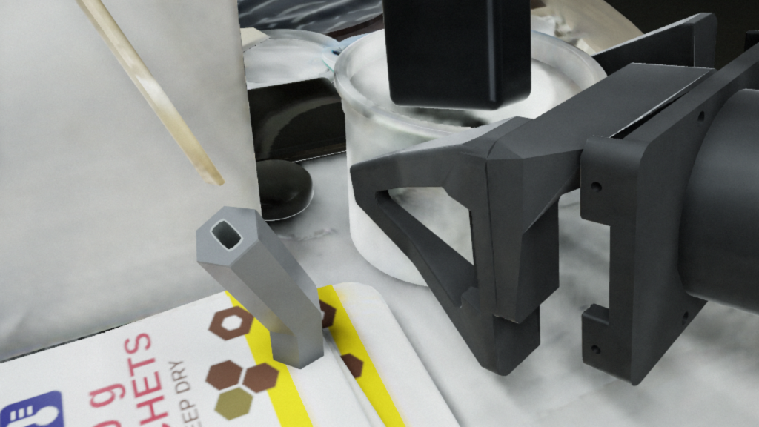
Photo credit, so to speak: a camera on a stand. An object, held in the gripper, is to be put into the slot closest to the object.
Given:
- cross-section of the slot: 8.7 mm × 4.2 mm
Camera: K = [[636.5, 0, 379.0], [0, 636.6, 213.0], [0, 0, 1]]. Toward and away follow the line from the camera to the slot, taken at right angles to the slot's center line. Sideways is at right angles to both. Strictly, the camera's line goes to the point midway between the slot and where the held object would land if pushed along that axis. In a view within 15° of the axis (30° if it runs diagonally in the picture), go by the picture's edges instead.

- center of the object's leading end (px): [215, 181]
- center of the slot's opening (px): [226, 234]
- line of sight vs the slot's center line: 45°
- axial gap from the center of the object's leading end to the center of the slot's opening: 1.27 cm
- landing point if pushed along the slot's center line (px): [242, 213]
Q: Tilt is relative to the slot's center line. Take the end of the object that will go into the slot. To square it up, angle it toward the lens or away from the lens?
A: Away from the lens
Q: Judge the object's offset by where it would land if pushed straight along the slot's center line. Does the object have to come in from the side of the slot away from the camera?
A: Yes
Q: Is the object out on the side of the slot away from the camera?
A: Yes
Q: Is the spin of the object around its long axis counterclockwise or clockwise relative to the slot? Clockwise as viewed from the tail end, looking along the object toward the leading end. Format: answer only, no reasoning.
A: counterclockwise
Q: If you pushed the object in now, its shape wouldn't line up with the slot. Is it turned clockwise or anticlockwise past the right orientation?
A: It's turned anticlockwise past it.
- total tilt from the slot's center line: 15°
